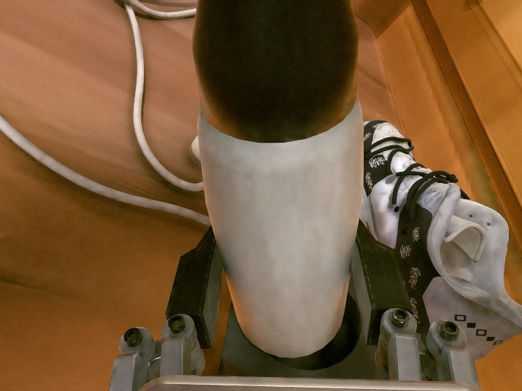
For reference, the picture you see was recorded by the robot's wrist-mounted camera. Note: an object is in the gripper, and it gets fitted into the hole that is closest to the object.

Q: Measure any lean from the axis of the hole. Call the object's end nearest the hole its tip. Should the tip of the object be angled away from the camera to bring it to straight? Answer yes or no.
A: no
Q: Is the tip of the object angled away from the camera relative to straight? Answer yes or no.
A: yes
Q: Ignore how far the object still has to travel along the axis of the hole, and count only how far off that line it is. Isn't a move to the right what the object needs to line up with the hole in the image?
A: Yes
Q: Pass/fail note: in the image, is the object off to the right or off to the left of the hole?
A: Off to the left
